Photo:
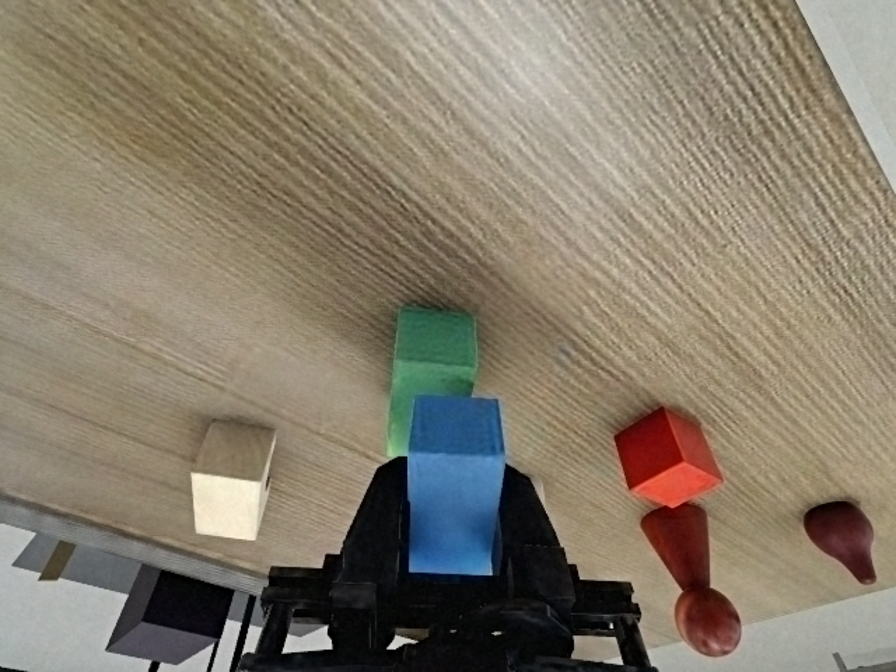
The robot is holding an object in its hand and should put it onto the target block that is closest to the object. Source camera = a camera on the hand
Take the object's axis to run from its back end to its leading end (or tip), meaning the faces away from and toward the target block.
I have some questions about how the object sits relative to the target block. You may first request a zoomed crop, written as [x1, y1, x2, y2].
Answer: [320, 310, 610, 600]
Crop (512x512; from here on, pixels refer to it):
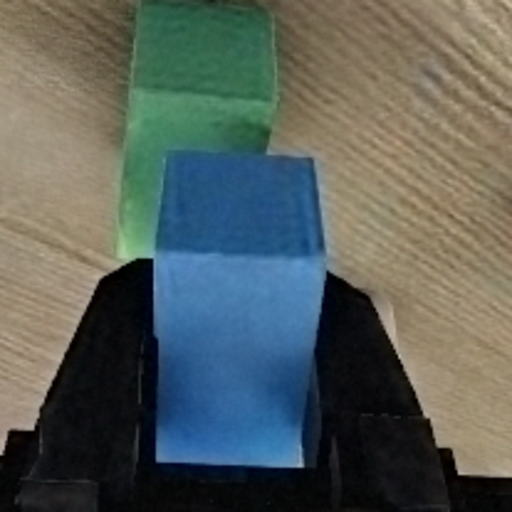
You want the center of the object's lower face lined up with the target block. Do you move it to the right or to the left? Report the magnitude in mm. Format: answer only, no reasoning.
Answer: 9.1 mm left
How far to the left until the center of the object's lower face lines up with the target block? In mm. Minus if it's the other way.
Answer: 9.1
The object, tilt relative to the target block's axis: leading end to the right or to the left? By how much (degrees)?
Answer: 1° right
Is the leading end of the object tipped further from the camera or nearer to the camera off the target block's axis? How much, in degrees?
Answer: 15° further
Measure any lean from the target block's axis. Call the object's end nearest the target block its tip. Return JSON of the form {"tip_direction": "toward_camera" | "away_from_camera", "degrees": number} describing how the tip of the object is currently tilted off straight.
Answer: {"tip_direction": "away_from_camera", "degrees": 15}
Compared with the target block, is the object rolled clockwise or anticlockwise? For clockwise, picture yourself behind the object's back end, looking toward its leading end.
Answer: Anticlockwise
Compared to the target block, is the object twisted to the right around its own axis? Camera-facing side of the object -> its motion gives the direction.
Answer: No
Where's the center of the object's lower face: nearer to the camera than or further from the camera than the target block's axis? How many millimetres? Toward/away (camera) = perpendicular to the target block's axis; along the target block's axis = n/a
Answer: 4.1 mm further
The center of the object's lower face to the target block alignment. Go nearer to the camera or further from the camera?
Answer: Nearer
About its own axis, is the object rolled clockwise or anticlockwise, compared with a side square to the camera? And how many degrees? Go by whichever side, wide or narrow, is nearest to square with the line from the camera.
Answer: 3° clockwise
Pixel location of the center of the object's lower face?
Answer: (231, 268)
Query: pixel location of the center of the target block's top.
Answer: (188, 190)
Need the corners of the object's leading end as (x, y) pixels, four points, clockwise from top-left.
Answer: (165, 147), (315, 155), (287, 371), (158, 365)
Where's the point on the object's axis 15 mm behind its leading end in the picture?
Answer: (230, 323)
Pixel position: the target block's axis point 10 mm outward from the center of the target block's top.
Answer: (187, 229)
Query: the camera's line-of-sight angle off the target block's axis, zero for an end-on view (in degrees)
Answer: 53
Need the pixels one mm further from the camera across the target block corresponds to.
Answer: 2.9
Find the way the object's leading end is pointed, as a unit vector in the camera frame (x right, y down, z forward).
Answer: [0.01, -0.48, 0.88]
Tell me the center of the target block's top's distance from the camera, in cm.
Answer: 19.6 cm
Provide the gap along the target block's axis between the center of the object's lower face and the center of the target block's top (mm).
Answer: 16.4
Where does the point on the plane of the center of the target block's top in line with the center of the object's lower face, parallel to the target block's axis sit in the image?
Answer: (230, 202)
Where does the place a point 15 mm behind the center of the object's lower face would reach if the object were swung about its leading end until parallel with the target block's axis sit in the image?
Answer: (231, 335)
